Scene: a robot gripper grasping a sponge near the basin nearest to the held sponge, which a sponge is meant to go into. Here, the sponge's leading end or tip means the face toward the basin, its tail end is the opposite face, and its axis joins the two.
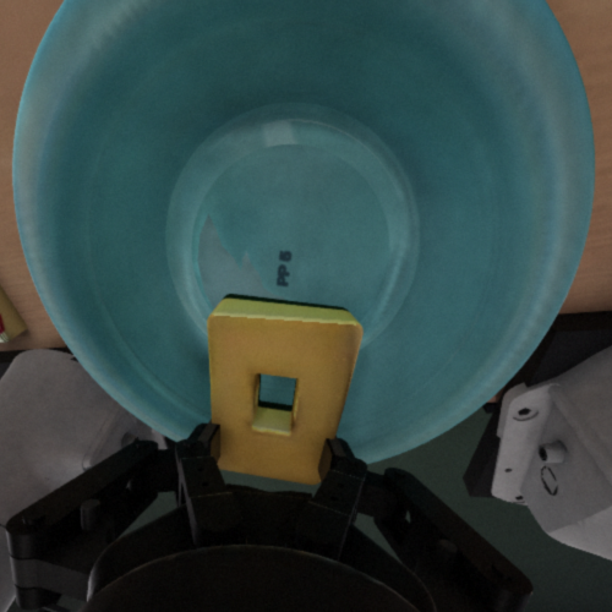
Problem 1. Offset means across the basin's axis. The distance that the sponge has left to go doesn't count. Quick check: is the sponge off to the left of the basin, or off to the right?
It's off to the right.

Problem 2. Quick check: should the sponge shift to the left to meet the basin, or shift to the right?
It should shift to the left.

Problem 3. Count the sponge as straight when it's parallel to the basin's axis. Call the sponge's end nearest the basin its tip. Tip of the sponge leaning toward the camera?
No

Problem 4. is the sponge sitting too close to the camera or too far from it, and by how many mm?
too far from the camera, 33 mm
